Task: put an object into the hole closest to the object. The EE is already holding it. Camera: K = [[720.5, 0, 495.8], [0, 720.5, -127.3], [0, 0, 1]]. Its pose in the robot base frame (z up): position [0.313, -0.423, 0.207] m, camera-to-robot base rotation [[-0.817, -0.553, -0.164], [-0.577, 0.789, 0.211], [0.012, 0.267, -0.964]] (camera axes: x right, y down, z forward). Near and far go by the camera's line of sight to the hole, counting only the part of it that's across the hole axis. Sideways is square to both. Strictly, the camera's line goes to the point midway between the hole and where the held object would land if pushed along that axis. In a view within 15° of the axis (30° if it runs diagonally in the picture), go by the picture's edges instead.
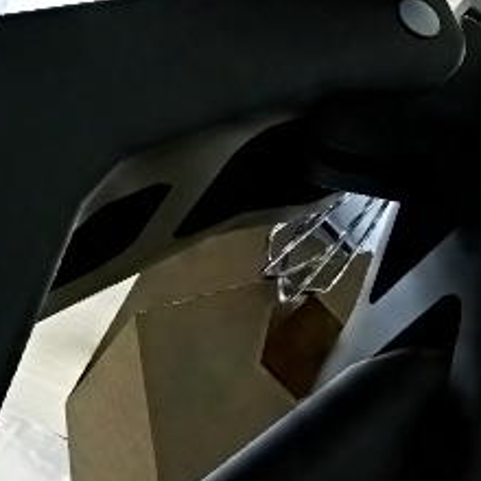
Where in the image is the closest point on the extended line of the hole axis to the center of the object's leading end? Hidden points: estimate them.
[315, 335]

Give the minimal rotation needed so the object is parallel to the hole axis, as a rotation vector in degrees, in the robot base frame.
[2, 0, 1]

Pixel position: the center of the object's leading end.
[279, 279]

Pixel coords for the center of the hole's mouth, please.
[306, 344]

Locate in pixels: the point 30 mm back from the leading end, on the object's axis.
[342, 218]

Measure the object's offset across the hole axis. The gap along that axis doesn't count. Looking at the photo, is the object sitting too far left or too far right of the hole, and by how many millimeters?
Too far left, 14.5 mm

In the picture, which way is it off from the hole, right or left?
left

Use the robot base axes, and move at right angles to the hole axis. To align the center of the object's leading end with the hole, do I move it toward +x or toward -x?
-x

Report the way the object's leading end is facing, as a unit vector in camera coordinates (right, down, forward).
[-0.58, 0.69, 0.44]

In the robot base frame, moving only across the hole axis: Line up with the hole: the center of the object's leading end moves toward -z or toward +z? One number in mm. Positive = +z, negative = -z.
7.1

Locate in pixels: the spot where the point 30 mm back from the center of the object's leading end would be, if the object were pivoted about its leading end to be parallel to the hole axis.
[340, 213]

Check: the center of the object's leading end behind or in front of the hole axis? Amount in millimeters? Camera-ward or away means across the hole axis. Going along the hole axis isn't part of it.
behind, 1.4 mm

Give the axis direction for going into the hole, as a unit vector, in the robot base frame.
[0.00, 0.98, -0.22]

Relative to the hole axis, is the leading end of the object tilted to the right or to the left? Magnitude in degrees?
left, 1.8 degrees
